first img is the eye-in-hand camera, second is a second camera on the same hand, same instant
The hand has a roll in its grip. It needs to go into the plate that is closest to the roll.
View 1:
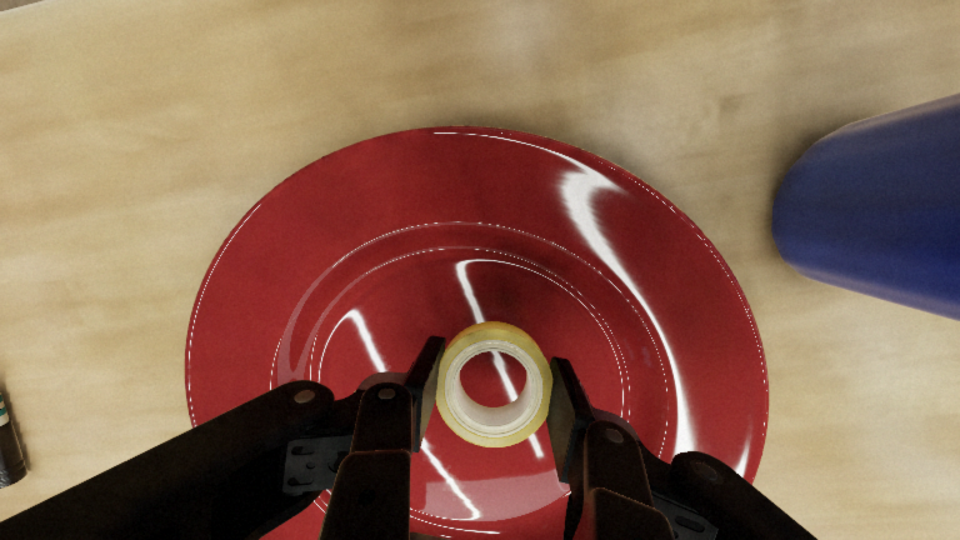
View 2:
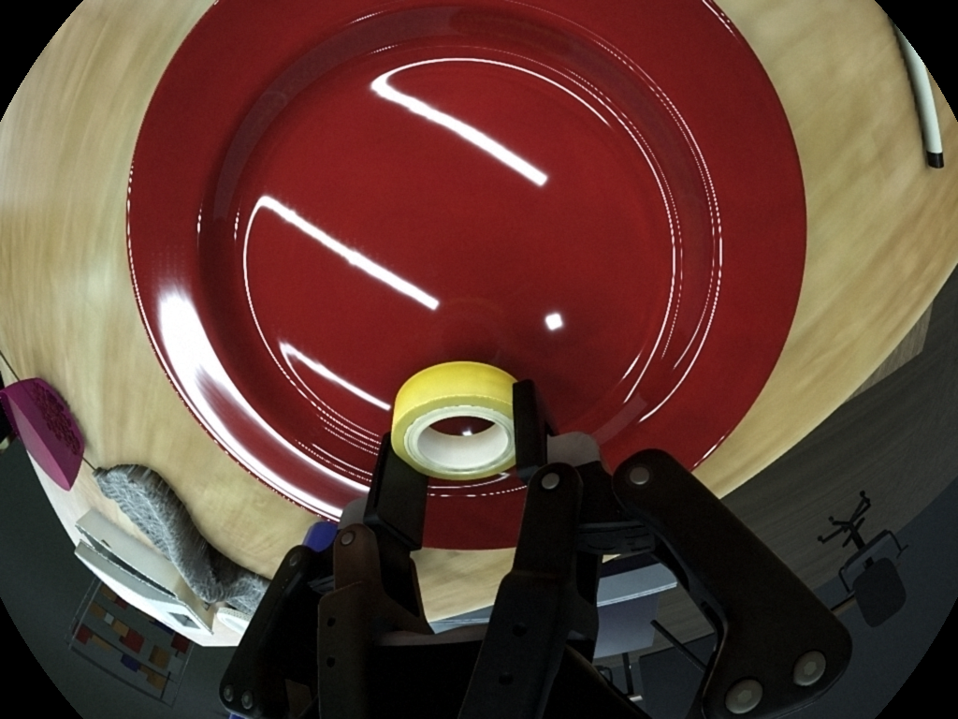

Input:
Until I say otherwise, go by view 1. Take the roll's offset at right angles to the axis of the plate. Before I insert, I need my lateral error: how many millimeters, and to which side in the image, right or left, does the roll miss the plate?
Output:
12 mm, right
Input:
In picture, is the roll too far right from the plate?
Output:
Yes
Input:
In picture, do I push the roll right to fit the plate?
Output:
No
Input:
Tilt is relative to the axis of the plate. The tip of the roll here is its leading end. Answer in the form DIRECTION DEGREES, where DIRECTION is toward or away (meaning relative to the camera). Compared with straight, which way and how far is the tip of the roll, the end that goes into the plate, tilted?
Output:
away 11
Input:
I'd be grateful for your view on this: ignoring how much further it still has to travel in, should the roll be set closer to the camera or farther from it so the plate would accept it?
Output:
farther
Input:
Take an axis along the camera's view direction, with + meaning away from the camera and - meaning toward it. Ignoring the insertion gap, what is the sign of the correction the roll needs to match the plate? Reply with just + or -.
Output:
+
